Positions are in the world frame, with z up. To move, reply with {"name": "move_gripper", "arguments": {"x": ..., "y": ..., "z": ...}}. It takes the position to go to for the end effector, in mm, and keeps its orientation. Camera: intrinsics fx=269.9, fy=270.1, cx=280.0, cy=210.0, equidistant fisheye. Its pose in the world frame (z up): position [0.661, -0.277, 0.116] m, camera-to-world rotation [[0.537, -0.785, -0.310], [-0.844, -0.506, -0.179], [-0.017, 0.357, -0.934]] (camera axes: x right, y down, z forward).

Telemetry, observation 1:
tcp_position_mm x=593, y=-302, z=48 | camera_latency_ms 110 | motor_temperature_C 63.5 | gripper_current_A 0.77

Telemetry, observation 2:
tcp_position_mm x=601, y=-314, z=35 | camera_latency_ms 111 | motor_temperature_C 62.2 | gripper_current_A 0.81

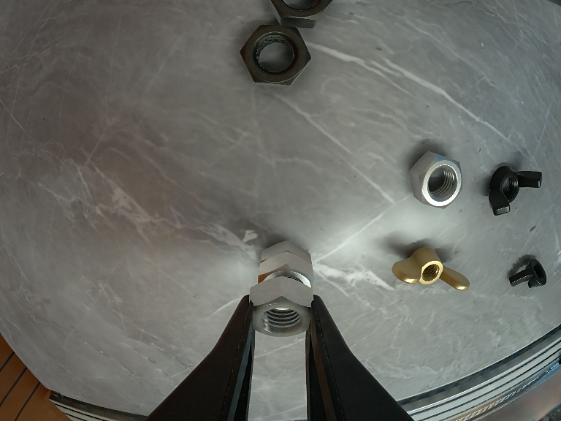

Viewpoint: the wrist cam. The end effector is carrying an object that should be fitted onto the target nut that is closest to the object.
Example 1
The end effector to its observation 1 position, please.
{"name": "move_gripper", "arguments": {"x": 593, "y": -302, "z": 48}}
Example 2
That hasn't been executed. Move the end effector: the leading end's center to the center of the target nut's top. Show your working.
Now at x=601, y=-314, z=35
Move by x=-1, y=-3, z=-7
x: 601 - 1 = 600
y: -314 - 3 = -317
z: 35 - 7 = 28
Answer: {"name": "move_gripper", "arguments": {"x": 600, "y": -317, "z": 28}}
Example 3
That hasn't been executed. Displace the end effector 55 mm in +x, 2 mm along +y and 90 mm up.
{"name": "move_gripper", "arguments": {"x": 656, "y": -312, "z": 125}}
